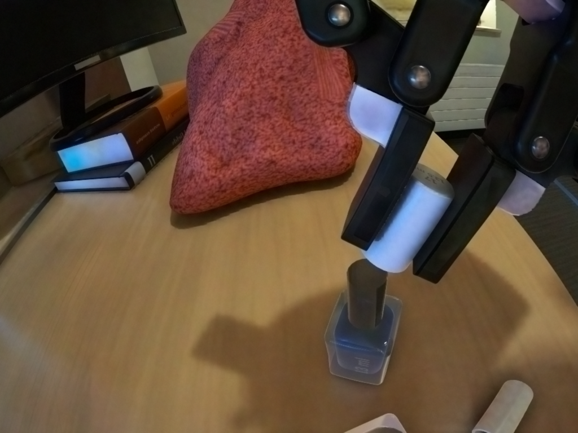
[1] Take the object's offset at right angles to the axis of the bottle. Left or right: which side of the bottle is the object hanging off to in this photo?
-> right
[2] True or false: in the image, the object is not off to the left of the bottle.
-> True
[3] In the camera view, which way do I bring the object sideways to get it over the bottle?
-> To the left
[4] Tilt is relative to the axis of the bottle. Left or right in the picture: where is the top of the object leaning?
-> Right
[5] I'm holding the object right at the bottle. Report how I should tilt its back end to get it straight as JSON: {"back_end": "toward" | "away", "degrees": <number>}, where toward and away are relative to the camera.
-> {"back_end": "toward", "degrees": 8}
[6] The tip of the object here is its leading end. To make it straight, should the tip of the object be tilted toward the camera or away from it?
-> The tip should be tilted 8° away from the camera.
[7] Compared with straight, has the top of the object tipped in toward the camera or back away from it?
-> It has tipped 8 degrees back away from the camera.
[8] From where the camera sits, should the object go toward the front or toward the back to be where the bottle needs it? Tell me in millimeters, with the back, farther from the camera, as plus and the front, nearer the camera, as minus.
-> -3.1 mm
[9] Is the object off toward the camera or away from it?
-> away
